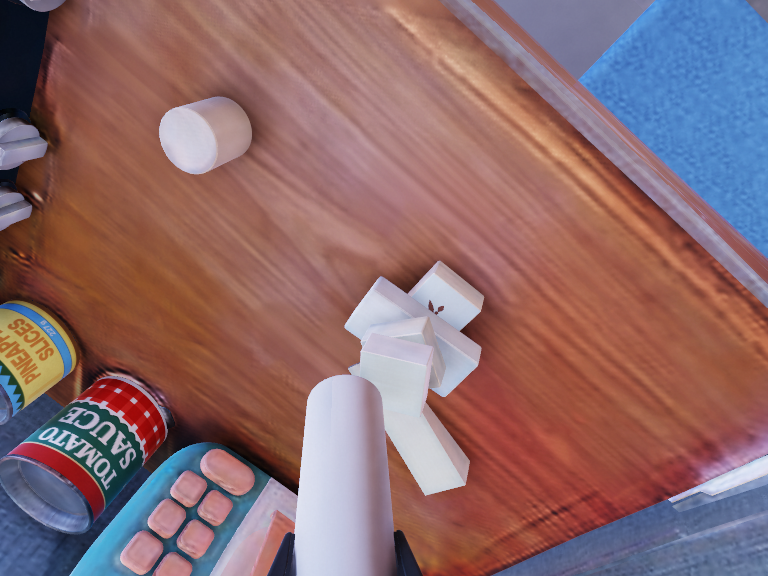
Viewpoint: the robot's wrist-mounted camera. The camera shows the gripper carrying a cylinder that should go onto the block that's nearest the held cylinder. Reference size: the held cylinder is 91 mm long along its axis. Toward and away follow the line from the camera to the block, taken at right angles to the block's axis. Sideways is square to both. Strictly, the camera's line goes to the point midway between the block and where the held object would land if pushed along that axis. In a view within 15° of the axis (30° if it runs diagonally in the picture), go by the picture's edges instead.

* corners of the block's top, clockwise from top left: (360, 350), (427, 366), (420, 419), (357, 403)
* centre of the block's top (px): (390, 385)
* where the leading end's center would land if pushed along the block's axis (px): (360, 373)
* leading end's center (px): (344, 403)
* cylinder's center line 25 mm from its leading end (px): (345, 450)
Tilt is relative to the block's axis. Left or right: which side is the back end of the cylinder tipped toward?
Right
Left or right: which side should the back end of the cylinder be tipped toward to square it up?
Left
